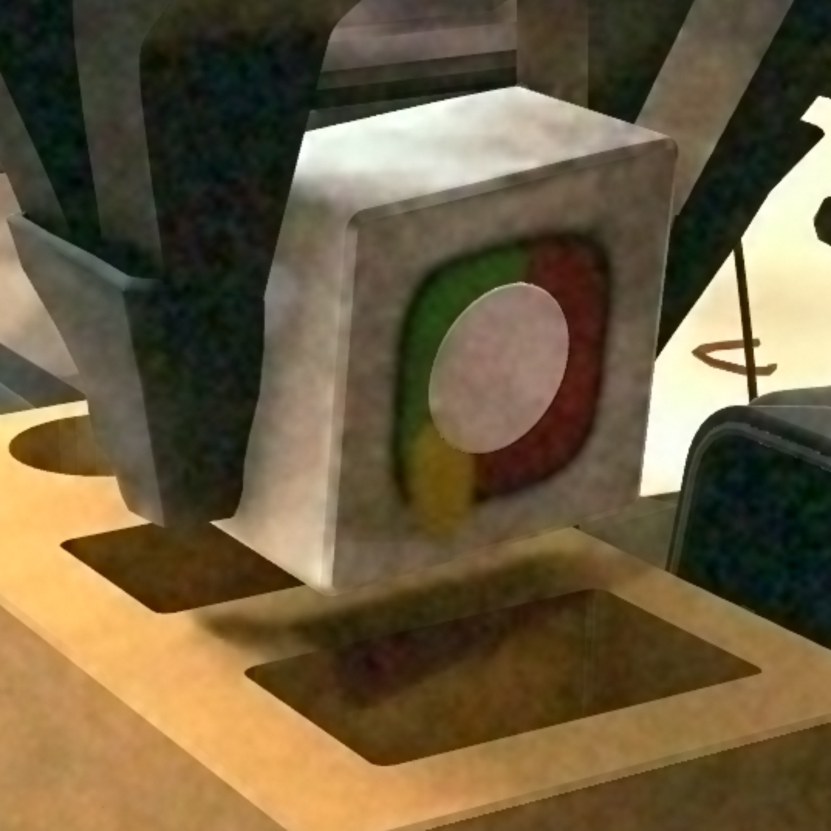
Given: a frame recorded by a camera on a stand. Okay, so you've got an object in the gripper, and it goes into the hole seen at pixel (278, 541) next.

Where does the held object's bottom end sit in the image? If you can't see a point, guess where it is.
(416, 514)
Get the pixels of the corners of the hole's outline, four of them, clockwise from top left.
(53, 542), (381, 477), (508, 541), (160, 616)
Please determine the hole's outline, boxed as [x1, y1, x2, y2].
[53, 477, 508, 616]
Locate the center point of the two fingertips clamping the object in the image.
(352, 466)
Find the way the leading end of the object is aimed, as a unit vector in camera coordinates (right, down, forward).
[0.01, 0.91, 0.42]
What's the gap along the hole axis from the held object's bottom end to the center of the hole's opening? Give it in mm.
10 mm
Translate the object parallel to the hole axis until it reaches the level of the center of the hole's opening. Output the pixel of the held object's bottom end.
(415, 607)
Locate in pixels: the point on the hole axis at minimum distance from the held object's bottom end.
(277, 454)
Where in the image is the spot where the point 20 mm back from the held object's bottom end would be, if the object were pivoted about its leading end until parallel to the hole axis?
(418, 309)
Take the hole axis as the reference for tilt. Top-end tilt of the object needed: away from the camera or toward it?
The top end needs tilting 5° away from the camera.
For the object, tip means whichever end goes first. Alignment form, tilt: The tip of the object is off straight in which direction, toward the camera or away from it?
The tip is off straight by 5° away from the camera.
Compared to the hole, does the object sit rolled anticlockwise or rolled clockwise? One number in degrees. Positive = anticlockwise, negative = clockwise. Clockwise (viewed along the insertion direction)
5
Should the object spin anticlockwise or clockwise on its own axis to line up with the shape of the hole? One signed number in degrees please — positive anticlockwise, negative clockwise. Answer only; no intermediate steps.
-5
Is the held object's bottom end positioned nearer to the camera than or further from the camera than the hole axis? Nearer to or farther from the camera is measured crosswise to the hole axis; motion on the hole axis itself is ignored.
nearer
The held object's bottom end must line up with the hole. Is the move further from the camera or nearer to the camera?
further
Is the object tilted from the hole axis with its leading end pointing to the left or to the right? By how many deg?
left, 2°
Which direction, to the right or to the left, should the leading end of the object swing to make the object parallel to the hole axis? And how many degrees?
right, 2°
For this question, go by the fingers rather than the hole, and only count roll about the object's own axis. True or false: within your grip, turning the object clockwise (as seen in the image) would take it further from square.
False
